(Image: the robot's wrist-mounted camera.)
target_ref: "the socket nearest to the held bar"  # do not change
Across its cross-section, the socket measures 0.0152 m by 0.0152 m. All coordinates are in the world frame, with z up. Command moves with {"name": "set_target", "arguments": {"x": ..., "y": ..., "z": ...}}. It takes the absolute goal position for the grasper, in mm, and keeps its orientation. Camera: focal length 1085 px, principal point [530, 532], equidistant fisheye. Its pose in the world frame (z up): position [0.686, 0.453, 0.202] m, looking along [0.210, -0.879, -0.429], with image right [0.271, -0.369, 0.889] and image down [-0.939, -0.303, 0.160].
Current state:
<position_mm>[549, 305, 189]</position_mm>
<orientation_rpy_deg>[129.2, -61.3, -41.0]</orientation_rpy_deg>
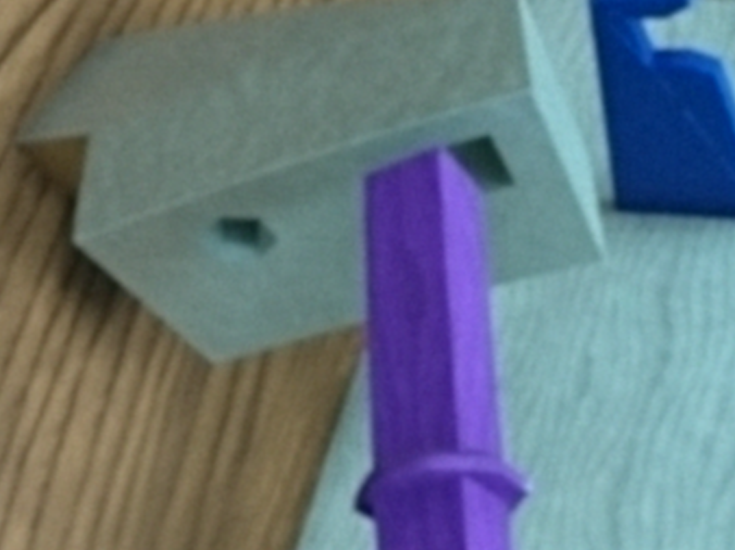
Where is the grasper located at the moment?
[549, 305, 189]
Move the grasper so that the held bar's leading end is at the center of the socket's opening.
{"name": "set_target", "arguments": {"x": 560, "y": 293, "z": 187}}
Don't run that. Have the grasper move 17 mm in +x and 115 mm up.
{"name": "set_target", "arguments": {"x": 566, "y": 305, "z": 304}}
